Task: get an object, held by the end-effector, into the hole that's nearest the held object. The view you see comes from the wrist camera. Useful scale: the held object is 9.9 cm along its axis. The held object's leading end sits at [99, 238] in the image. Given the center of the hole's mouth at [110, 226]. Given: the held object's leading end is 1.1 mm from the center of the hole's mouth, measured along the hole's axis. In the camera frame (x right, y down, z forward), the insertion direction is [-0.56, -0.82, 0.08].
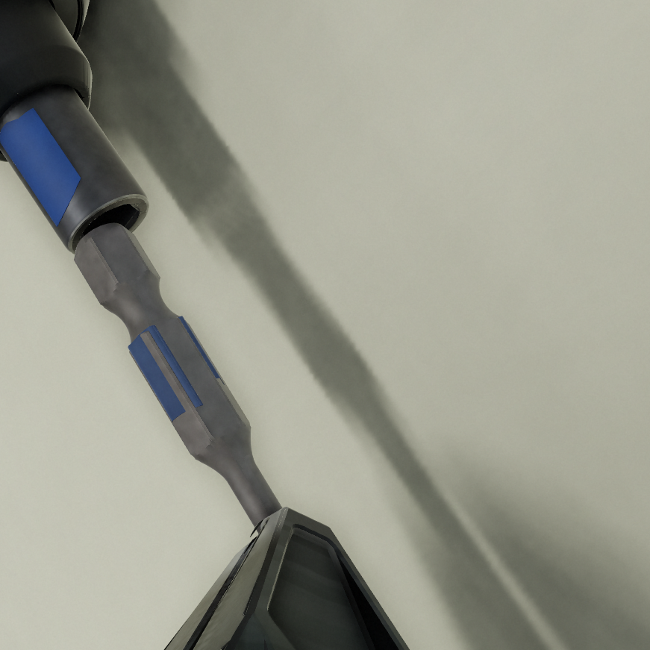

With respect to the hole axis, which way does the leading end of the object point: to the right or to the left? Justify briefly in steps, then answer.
Leading end at [99, 238]
30 mm back along its center line: [245, 478]
If it were straight, that would be at [257, 472]
The difference has a component of 13.6 px to the left
At about 9.8 px/mm, that's 13.6 / 9.8 = 1.4 mm
Its tail end leans asin(1.4 / 30) = 3° that way, so its leading end points to the right
Answer: right
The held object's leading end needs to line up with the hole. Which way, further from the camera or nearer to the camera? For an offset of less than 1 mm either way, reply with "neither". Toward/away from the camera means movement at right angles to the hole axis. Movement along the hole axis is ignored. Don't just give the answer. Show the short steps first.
Leading end at [99, 238], hole at [110, 226]
Gap along the axis ≈ 1.1 mm
Pushed straight in, it lands at [93, 230]
Its miss has a component of 6.4 px nearer to the camera
Scale that way ≈ 3.95 px/mm
Offset = 6.4 / 3.95 = 1.6 mm
Answer: further
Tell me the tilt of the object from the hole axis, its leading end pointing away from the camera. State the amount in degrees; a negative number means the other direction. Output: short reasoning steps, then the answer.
Leading end at [99, 238]
30 mm back along its center line: [245, 478]
If it were straight, that would be at [257, 472]
The difference has a component of 1.4 px nearer to the camera
At about 1.02 px/mm, that's 1.4 / 1.02 = 1.4 mm
Its tail end leans asin(1.4 / 30) = 3° that way, so its leading end points further from the camera
Answer: 3
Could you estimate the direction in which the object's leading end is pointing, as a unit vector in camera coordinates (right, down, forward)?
[-0.52, -0.84, 0.13]
